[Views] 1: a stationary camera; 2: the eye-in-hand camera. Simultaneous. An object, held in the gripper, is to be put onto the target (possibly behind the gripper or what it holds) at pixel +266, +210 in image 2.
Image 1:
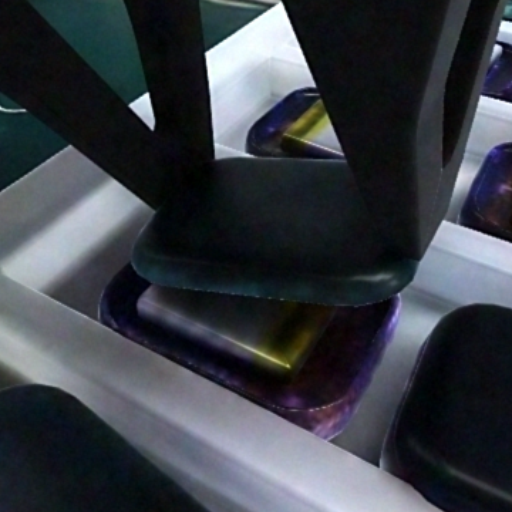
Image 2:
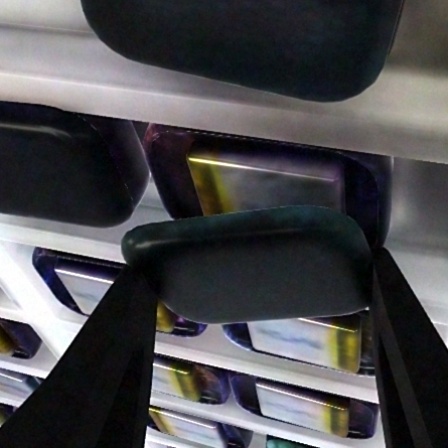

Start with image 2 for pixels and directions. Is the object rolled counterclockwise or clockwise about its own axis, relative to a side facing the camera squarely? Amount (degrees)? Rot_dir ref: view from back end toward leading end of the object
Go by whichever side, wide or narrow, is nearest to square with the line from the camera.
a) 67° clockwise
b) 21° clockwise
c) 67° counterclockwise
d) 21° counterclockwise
d
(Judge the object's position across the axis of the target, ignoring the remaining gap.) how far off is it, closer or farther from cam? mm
farther, 8.5 mm
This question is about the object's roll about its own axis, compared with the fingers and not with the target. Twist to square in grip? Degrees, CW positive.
+15°
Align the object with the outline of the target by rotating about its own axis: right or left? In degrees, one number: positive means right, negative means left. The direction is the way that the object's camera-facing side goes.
+12
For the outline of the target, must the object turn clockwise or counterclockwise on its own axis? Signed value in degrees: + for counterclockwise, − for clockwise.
-12
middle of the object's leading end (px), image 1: (282, 224)
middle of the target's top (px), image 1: (249, 281)
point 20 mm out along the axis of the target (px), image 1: (251, 184)
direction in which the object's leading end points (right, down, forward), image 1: [0.12, 0.77, 0.62]
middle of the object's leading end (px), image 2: (254, 266)
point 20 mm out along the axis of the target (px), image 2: (238, 309)
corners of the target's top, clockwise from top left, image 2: (182, 157), (340, 179), (343, 259), (206, 236)
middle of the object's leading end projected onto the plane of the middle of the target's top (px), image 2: (263, 233)
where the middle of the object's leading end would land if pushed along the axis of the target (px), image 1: (279, 256)
